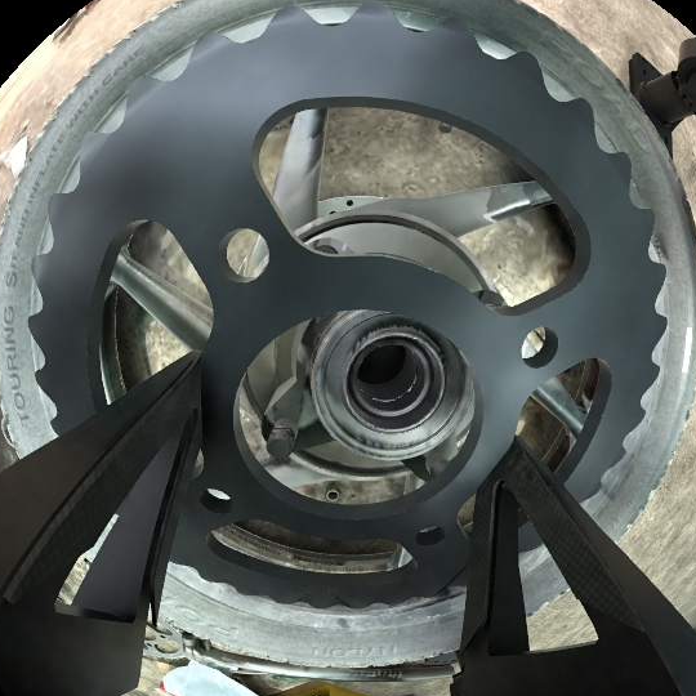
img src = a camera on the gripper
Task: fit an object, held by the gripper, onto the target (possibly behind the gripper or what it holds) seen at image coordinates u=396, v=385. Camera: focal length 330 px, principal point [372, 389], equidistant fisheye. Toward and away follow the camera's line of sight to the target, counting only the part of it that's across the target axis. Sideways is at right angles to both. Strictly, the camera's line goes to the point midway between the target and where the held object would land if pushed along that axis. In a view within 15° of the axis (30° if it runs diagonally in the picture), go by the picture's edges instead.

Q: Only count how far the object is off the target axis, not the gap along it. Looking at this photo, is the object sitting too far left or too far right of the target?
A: It's sitting too far left.
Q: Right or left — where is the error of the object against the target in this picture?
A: Left
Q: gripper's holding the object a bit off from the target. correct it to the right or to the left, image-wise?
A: to the right
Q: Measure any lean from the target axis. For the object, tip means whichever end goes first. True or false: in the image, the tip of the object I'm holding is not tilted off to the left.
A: True
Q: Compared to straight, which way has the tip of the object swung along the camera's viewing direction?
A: Toward the camera
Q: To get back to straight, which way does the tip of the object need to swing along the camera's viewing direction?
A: Away from the camera
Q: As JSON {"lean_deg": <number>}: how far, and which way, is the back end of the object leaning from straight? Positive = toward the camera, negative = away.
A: {"lean_deg": -11.3}
